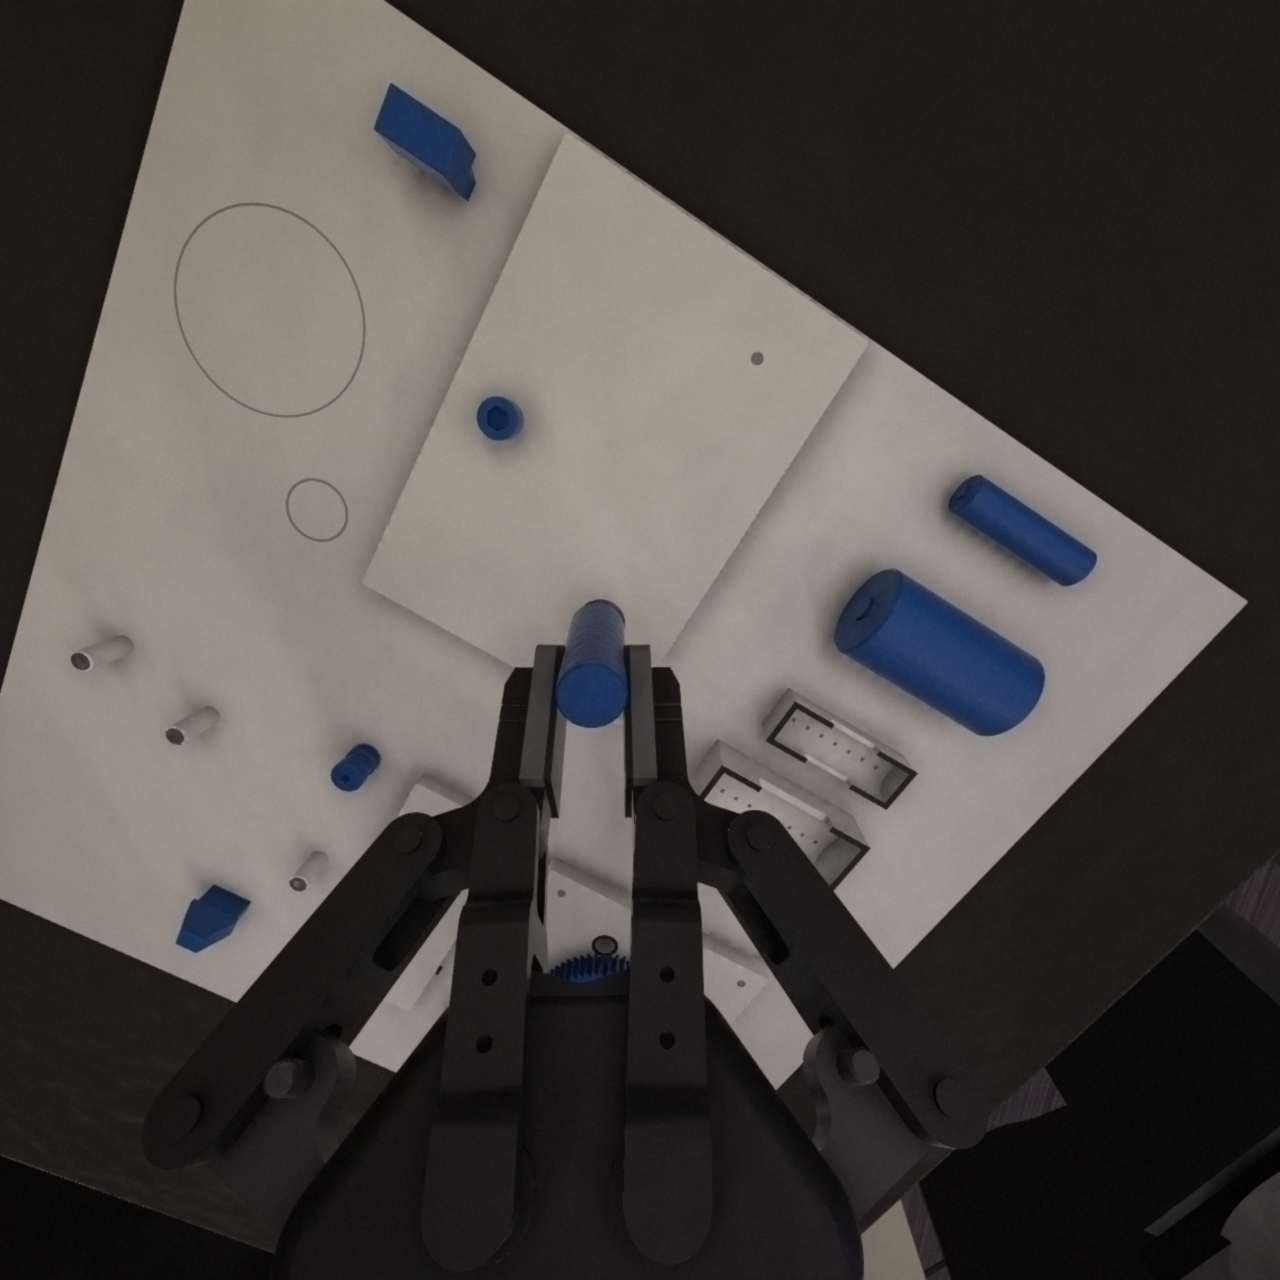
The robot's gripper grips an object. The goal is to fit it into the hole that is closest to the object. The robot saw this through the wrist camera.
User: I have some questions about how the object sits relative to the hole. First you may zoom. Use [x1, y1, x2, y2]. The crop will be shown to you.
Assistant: [500, 520, 730, 750]
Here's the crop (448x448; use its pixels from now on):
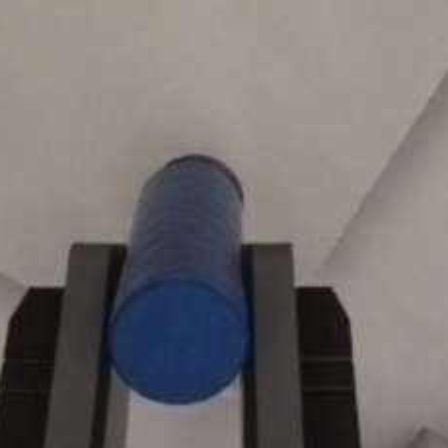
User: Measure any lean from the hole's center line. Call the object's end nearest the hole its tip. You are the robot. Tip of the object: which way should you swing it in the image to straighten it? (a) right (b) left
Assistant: a
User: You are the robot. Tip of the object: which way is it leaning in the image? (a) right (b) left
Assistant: b
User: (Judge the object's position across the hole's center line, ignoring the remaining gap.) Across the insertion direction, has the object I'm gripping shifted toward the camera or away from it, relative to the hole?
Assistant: It has shifted toward the camera.
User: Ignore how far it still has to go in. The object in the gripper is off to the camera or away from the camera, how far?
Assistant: To the camera, 7.8 mm.
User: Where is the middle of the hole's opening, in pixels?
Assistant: (196,200)
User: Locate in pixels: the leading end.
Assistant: (189,210)
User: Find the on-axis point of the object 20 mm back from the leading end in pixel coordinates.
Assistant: (185,256)
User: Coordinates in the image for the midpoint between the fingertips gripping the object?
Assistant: (183,326)
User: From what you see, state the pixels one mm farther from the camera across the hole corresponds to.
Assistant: 5.3
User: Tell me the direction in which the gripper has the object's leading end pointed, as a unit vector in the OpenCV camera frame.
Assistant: [-0.04, -0.33, 0.94]
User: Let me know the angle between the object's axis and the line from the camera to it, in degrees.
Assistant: 18
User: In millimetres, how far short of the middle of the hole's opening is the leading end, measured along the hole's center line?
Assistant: 30.2 mm
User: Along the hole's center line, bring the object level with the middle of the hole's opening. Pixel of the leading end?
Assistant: (206,160)
